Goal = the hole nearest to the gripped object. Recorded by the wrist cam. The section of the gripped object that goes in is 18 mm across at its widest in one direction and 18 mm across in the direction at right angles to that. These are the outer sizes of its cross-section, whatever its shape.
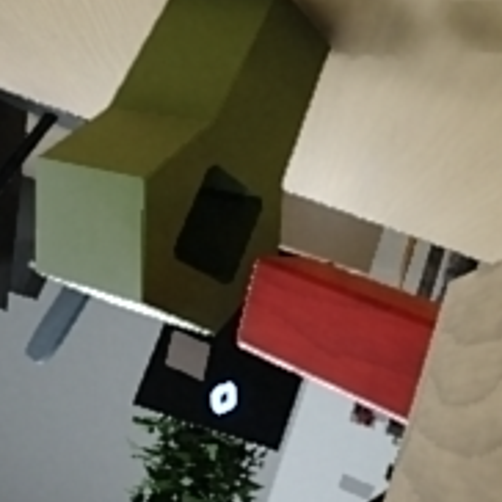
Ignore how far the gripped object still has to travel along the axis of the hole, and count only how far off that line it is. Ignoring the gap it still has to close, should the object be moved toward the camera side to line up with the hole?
Yes

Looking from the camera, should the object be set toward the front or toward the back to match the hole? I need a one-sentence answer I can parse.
It should be set toward the front.

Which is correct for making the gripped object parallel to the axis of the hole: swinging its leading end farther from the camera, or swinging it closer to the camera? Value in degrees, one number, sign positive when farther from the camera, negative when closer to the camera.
-2

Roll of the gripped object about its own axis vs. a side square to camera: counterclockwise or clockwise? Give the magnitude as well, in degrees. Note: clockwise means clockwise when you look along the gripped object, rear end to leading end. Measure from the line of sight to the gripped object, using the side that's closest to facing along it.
16 degrees counterclockwise

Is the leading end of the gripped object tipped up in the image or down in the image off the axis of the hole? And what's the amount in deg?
5 degrees up

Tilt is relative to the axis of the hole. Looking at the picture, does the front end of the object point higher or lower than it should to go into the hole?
higher

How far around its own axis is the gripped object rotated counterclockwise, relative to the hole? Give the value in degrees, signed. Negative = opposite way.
19
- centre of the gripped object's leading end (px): [271, 297]
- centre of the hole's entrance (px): [221, 226]
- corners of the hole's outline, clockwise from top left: [211, 160], [265, 200], [230, 287], [170, 256]
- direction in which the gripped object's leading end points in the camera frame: [-0.83, -0.23, 0.51]
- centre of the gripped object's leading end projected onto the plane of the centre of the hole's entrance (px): [227, 285]
